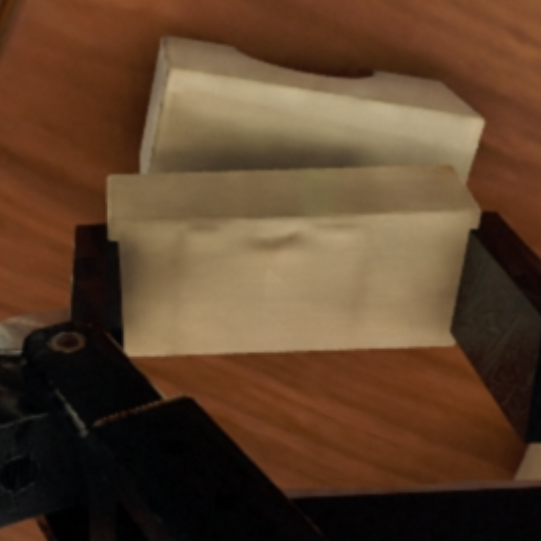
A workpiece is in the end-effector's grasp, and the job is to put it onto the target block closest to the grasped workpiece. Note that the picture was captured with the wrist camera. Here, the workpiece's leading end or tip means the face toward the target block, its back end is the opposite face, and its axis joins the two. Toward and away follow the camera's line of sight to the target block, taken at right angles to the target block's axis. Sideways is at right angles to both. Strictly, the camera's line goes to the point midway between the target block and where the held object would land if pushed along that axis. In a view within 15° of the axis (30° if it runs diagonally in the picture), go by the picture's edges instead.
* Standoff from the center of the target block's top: 14.5 mm
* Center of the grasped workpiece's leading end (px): (276, 236)
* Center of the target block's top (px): (312, 163)

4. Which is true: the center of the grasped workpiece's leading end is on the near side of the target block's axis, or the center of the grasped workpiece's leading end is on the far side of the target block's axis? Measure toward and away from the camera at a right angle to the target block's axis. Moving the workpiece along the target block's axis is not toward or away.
Far side

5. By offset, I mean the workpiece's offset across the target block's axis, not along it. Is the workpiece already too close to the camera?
No

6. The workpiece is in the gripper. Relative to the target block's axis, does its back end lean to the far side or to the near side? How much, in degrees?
Far side, 10°

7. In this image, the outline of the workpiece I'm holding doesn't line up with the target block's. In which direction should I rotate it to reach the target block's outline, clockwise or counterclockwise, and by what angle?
Clockwise, 11°.
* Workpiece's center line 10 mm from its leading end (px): (285, 269)
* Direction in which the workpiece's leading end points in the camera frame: [-0.03, -0.52, 0.86]
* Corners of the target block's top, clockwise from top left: (166, 65), (489, 117), (447, 255), (140, 208)
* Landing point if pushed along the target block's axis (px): (264, 205)
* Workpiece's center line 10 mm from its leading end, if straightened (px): (285, 260)

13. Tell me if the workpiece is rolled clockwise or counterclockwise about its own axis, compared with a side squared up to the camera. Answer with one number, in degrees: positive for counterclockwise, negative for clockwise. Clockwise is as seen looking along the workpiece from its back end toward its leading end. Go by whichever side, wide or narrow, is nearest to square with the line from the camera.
-16
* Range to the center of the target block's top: 19.0 cm
